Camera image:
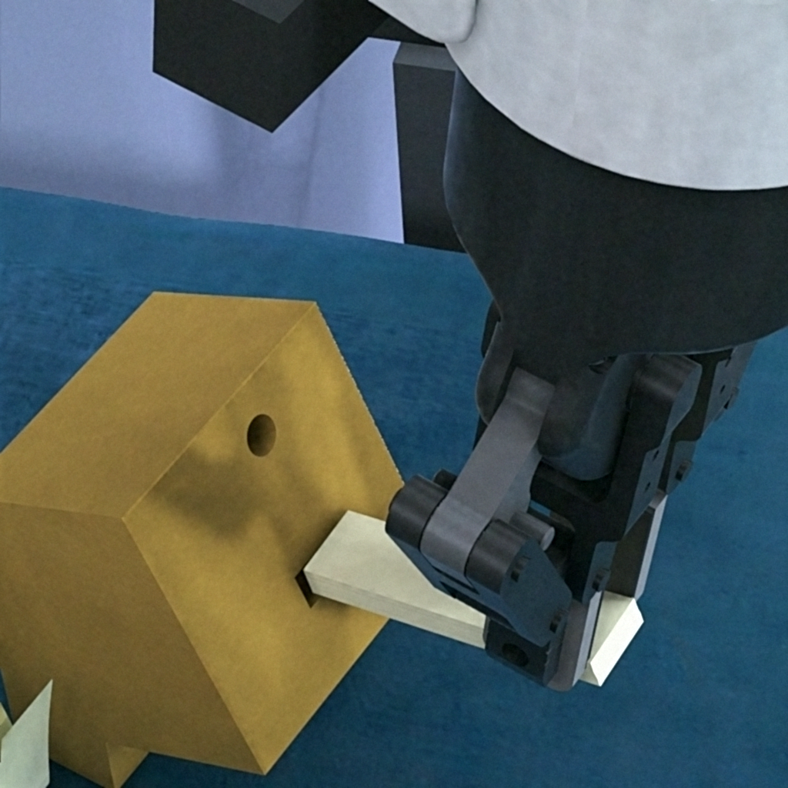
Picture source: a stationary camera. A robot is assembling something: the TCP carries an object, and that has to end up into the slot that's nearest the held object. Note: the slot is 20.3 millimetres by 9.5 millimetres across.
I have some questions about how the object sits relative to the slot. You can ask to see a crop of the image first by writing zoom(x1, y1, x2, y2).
zoom(210, 420, 470, 680)
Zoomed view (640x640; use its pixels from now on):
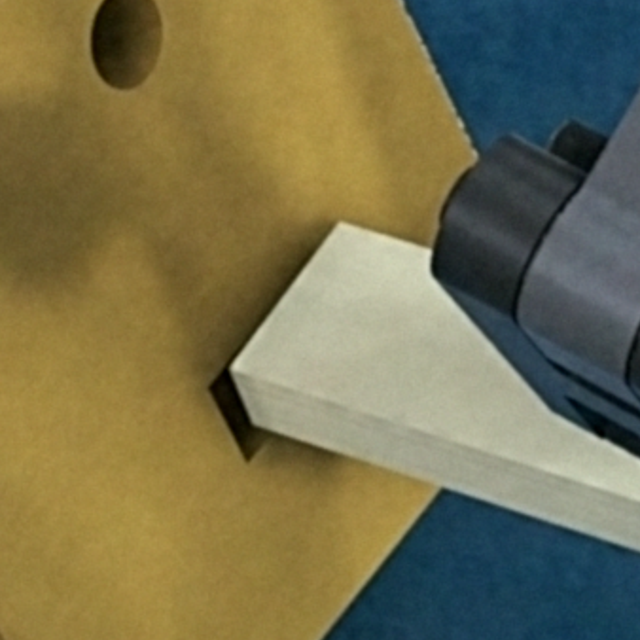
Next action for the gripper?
Swing the object's back end 8° toward the top of the picture and 8° to the near side, pivoting on its leading end. Twist it 5° clockwise, as seen from its back end. Shift the object 2.8 mm toward the bottom of the picture and 2.8 mm to the far side. Then guide it straight in.
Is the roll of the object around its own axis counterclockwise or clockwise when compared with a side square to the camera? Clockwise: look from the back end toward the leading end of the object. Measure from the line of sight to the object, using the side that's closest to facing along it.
Clockwise
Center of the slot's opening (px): (288, 352)
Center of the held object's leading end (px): (296, 322)
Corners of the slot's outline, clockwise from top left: (328, 240), (367, 317), (247, 464), (207, 387)
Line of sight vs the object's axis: 57°
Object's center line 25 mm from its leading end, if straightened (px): (506, 351)
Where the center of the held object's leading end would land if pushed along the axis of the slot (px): (272, 319)
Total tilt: 11°
